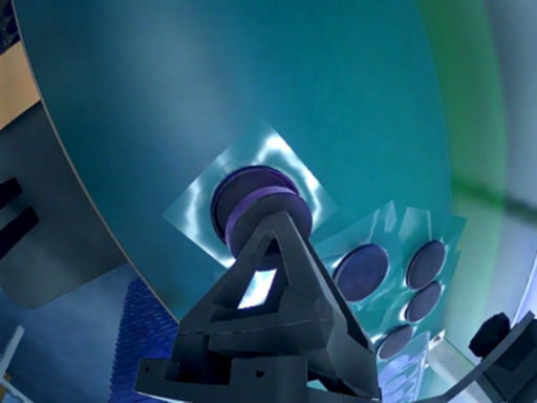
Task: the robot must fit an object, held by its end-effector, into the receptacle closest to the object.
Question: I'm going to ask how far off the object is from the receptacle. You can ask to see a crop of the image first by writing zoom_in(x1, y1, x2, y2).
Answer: zoom_in(170, 130, 310, 270)
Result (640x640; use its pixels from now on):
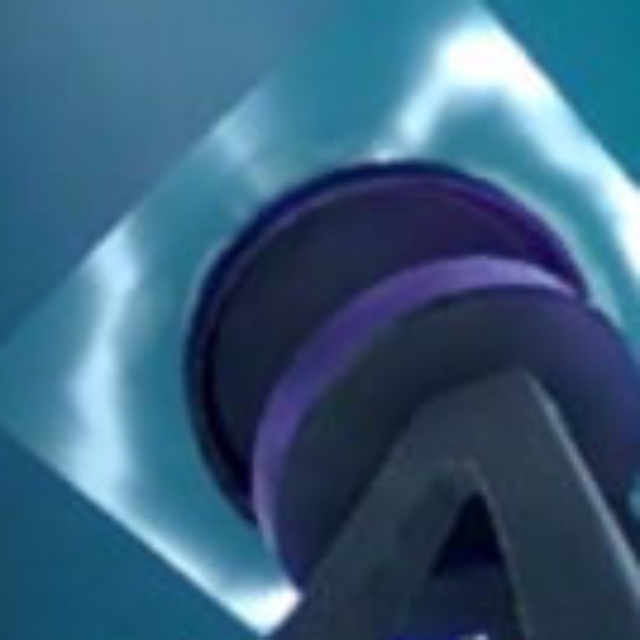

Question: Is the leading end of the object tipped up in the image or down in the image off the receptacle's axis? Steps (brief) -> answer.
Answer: Leading end at (439, 439)
10 mm back along its center line: (470, 475)
If it were straight, that would be at (460, 470)
The difference has a component of 6.6 px down in the image
At about 6.84 px/mm, that's 6.6 / 6.84 = 1.0 mm
Its rear end leans asin(1.0 / 10) = 6° that way, so its leading end points up in the image
Answer: Up

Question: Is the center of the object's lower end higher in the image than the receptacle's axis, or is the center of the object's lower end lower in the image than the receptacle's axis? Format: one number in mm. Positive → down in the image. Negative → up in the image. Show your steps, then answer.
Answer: Leading end at (439, 439), receptacle at (402, 383)
Gap along the axis ≈ 11.3 mm
Pushed straight in, it lands at (418, 408)
Its miss has a component of 26.4 px down in the image
Scale that way ≈ 6.38 px/mm
Offset = 26.4 / 6.38 = 4.1 mm
Answer: 4.1

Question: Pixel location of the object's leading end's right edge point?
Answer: (607, 404)

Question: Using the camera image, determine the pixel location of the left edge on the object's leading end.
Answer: (251, 477)

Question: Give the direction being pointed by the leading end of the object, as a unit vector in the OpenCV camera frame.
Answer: [-0.42, -0.40, 0.82]

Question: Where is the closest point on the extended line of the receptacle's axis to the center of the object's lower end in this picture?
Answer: (423, 414)
